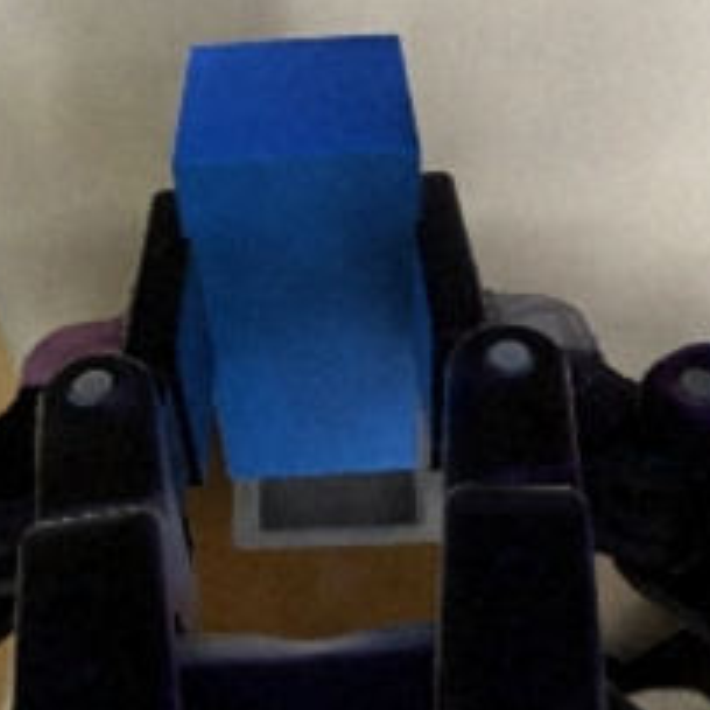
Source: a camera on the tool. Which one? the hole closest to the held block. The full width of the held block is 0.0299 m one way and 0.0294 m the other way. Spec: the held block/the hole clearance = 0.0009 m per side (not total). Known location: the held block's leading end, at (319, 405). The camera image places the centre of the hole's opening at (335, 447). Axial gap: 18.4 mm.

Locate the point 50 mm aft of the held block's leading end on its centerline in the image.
(299, 153)

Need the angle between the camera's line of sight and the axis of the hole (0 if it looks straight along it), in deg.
23.9°

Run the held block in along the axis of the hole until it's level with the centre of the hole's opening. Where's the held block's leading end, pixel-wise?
(323, 449)

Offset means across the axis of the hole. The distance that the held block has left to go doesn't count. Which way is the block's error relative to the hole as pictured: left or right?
Left

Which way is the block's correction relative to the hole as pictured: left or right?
Right

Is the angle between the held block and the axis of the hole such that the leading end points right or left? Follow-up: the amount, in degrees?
Right, 0.7°

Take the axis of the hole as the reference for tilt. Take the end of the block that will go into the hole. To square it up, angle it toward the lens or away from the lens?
Away from the lens

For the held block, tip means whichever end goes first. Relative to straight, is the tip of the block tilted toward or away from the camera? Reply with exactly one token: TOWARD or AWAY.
TOWARD
